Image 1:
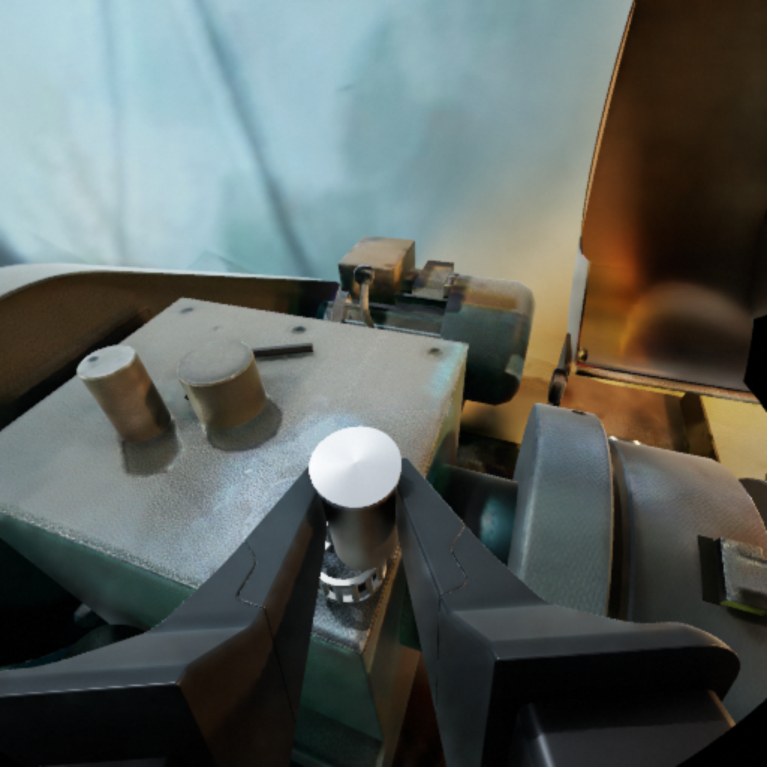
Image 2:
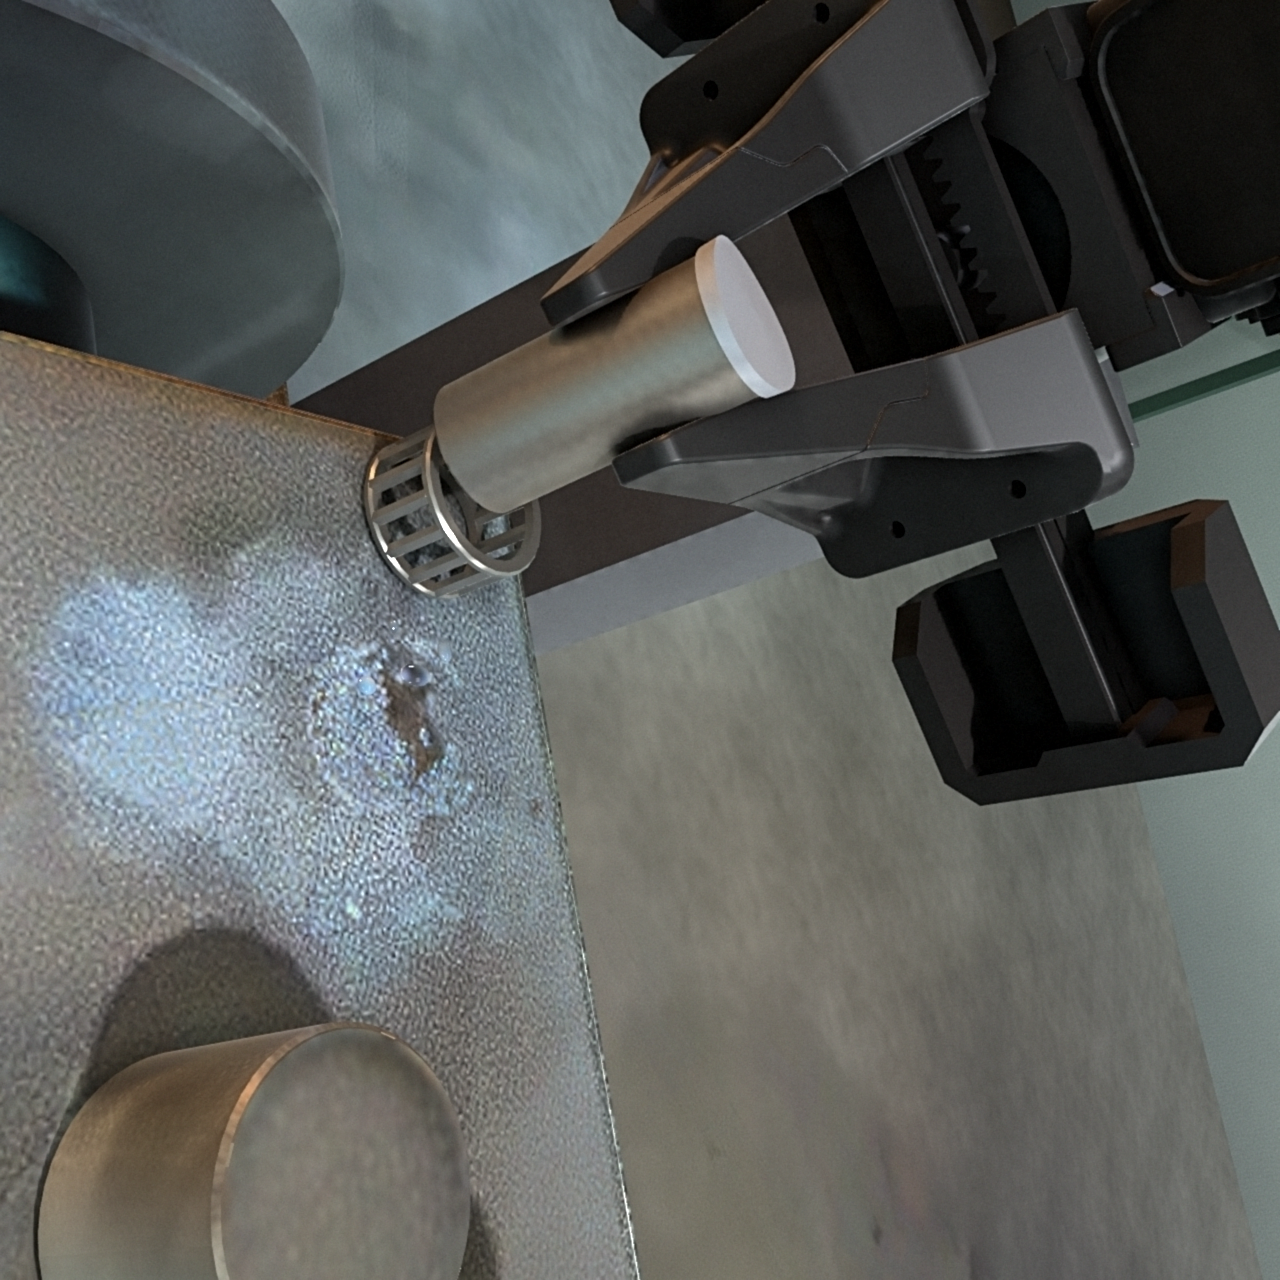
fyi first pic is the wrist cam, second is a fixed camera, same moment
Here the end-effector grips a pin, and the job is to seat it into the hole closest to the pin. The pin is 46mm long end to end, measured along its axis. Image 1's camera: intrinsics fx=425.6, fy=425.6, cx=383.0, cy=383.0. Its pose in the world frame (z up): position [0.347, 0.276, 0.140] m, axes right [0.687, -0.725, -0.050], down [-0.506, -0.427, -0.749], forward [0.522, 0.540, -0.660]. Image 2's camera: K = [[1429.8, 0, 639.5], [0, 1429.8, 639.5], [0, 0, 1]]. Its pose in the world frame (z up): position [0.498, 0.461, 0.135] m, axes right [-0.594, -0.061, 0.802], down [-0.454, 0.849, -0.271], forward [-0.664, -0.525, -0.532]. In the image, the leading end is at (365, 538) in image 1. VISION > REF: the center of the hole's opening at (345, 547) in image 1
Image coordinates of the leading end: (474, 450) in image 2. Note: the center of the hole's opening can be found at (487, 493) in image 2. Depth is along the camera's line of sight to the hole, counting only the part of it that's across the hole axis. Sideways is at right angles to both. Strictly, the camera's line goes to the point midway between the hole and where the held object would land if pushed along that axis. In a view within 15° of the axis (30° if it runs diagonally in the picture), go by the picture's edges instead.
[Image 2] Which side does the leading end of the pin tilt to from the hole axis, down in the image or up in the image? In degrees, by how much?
1 deg down
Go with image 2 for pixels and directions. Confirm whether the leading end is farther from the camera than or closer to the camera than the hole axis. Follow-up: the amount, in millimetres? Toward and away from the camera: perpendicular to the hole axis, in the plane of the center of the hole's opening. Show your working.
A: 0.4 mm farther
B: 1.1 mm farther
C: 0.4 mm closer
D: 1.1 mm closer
Image 2: leading end at (474, 450), hole at (487, 493)
Image 1: leading end at (365, 538), hole at (345, 547)
Let g be the gap along the axis, d the offset away from image 2's camera, and s the offset downward in image 2
s ≈ -6.5 mm
In image 2 it looks 0.9 mm out along the axis: 0.81 g + 0.58 d + 0.01 s = 0.9
In image 1 it looks 0.9 mm out along the axis: 0.48 g - 0.86 d + 0.16 s = 0.9
Solving: g = 2.0 mm, d = -1.1 mm
=> D
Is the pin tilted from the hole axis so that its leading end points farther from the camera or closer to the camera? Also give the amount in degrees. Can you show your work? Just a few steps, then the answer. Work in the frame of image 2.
If it were straight, the pin would be seen about 55° from end-on
It's seen about 62° from end-on
Its rear end leans 62 - 55 = 7° farther from the camera, so its leading end points closer to the camera
=> 7 deg closer
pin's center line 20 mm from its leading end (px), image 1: (361, 510)
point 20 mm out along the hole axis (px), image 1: (337, 512)
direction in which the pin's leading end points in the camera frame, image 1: [0.02, 0.66, 0.75]
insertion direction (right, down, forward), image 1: [0.05, 0.75, 0.66]
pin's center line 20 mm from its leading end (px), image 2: (590, 393)
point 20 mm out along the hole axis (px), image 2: (595, 446)
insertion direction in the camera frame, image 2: [-0.80, 0.27, 0.53]
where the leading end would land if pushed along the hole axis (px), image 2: (464, 454)
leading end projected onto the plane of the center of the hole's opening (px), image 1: (365, 541)
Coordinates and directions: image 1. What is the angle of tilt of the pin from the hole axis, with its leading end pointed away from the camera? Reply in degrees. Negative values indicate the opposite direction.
8
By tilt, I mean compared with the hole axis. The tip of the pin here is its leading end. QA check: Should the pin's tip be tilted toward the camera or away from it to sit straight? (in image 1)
The tip should be tilted 8° toward the camera.
